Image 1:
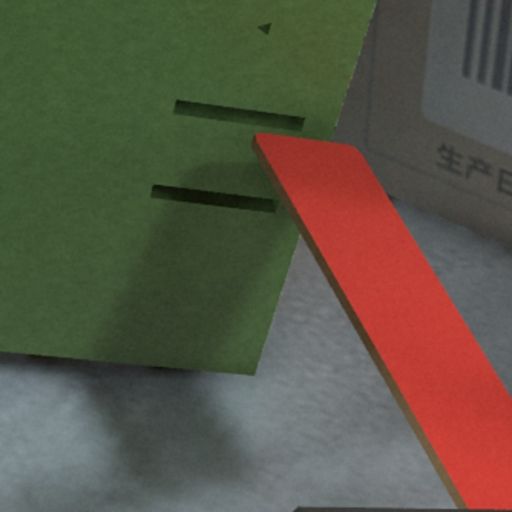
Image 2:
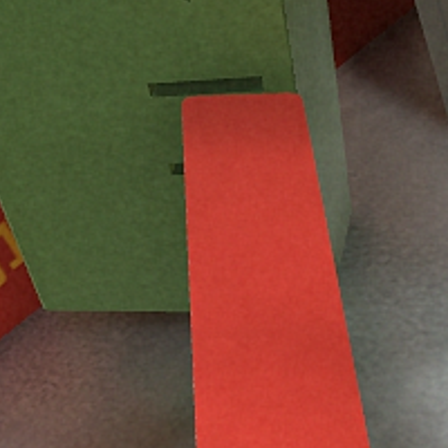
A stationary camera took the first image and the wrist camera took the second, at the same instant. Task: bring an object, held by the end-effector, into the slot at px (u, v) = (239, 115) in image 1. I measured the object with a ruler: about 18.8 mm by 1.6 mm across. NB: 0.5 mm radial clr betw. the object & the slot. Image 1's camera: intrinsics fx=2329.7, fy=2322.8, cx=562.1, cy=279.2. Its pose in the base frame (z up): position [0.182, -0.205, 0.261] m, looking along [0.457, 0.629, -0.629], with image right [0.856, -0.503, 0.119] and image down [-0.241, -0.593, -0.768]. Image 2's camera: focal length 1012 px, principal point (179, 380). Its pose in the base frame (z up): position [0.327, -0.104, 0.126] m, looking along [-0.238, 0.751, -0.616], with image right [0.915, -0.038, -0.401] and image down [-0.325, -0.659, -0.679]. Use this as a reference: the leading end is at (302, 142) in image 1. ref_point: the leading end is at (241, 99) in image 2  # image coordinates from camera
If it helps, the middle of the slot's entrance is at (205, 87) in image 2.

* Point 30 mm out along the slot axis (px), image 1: (263, 240)
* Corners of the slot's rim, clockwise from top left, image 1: (176, 99), (305, 117), (301, 131), (172, 113)
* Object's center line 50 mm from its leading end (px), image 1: (440, 375)
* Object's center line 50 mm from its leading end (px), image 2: (266, 317)
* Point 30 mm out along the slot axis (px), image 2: (158, 197)
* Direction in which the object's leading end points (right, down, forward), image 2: [-0.02, -0.73, 0.68]
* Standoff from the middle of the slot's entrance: 0.0077 m
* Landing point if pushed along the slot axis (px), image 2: (250, 73)
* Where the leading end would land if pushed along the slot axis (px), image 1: (295, 112)
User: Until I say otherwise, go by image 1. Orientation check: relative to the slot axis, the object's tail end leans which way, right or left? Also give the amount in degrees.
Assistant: Right, 13°
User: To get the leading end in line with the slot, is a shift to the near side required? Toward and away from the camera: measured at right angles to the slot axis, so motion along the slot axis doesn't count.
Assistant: Yes
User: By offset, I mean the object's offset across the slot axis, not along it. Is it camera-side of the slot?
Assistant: No.
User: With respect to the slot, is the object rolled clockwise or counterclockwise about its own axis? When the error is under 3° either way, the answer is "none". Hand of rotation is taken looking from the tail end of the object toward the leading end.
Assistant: Clockwise
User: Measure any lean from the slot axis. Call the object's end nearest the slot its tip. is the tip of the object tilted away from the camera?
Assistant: no
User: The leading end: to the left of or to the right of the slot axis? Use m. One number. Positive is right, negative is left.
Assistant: +0.0084
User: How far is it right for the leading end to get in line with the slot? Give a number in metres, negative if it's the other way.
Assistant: -0.0084
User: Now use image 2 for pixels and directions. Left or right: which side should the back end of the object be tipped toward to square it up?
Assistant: Left
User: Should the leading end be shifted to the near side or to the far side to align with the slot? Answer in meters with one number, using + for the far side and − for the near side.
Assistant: +0.0058
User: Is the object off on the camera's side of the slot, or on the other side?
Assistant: the camera's side
